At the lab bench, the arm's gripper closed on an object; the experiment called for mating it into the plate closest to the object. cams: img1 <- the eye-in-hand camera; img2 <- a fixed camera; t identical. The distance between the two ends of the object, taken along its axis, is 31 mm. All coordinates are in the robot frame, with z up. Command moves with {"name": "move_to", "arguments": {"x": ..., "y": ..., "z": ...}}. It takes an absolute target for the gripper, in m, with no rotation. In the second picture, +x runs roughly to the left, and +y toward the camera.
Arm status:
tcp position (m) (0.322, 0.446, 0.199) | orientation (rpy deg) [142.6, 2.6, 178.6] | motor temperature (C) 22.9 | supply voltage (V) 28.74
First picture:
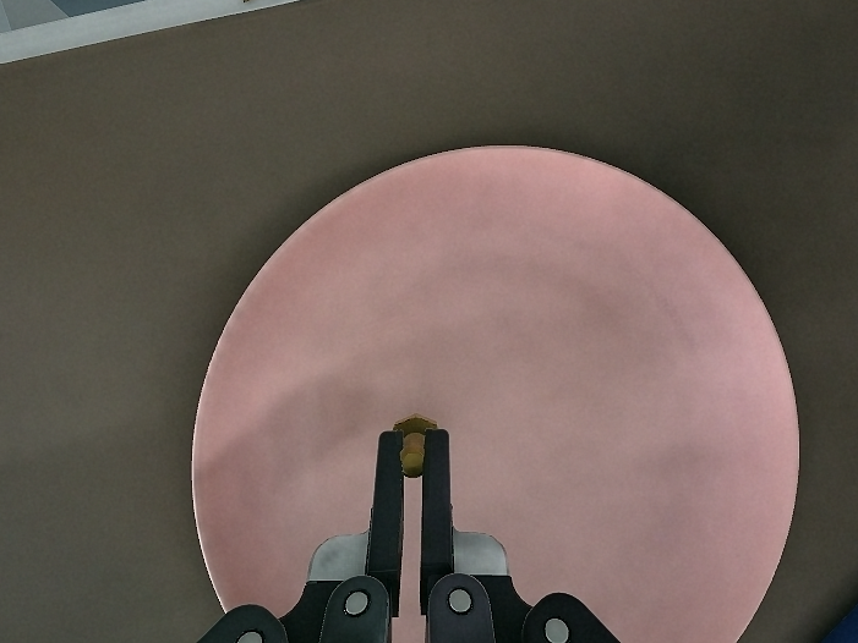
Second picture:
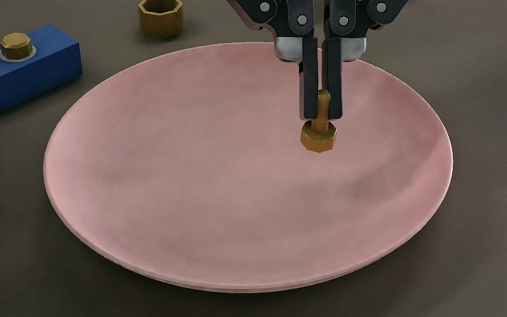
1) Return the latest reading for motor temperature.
22.9 C
